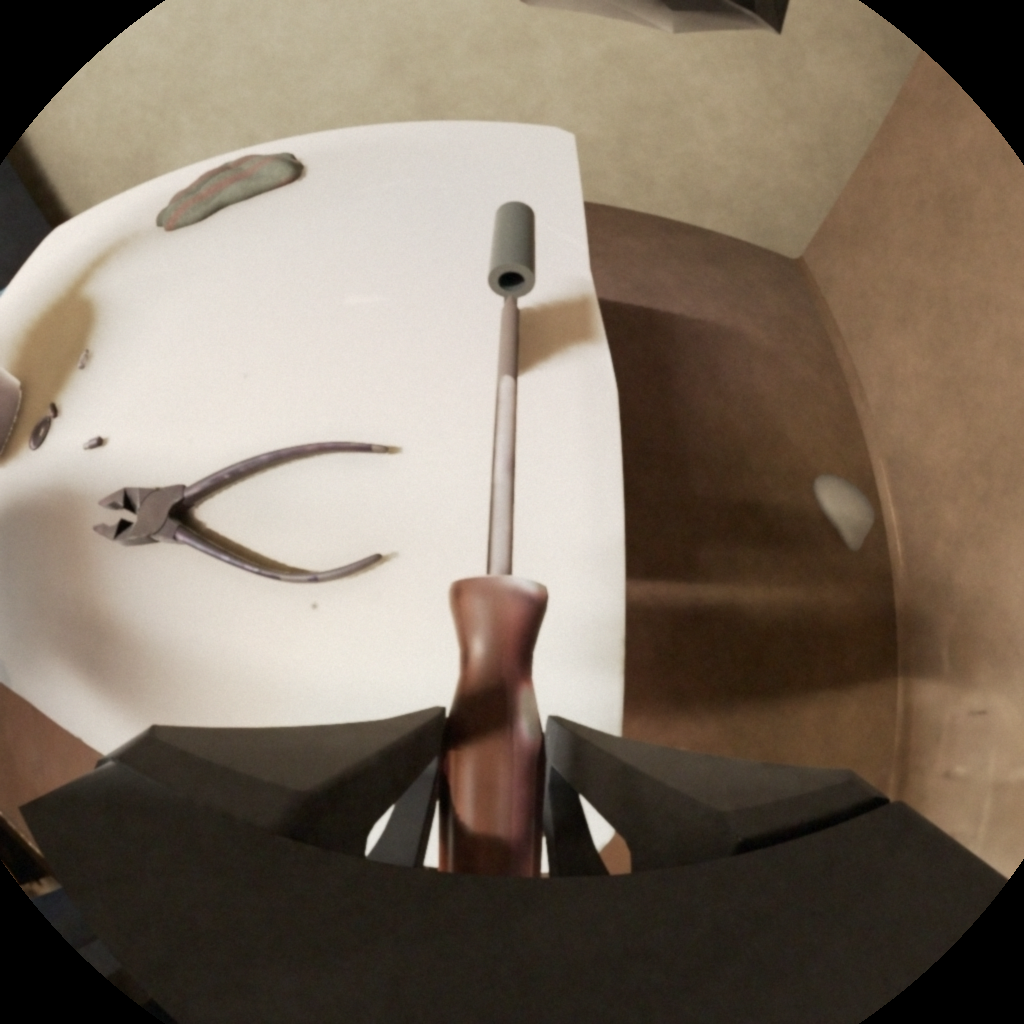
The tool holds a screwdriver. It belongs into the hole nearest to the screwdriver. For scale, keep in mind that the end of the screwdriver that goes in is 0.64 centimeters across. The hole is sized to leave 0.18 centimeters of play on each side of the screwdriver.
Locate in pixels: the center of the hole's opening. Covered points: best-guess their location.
x=511, y=281
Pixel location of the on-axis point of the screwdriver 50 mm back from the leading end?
x=505, y=412
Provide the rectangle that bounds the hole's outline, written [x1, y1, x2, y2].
[497, 271, 525, 291]
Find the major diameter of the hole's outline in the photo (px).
27 px
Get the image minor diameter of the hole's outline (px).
20 px
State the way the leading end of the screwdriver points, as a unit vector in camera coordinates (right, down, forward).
[0.03, -0.93, 0.36]
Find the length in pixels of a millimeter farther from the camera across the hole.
2.0
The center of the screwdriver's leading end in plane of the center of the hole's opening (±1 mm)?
No
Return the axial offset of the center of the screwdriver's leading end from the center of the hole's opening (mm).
13 mm
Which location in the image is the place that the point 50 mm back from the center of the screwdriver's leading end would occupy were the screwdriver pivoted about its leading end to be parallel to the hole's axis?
x=505, y=415
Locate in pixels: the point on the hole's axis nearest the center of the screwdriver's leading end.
x=510, y=304
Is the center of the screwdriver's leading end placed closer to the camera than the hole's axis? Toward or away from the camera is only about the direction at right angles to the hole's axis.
Yes
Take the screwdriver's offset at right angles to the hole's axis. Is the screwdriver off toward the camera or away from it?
toward
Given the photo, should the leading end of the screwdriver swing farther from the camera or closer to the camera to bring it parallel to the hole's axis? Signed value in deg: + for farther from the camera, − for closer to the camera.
-2
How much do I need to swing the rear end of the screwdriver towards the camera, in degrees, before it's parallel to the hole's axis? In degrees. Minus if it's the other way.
-2
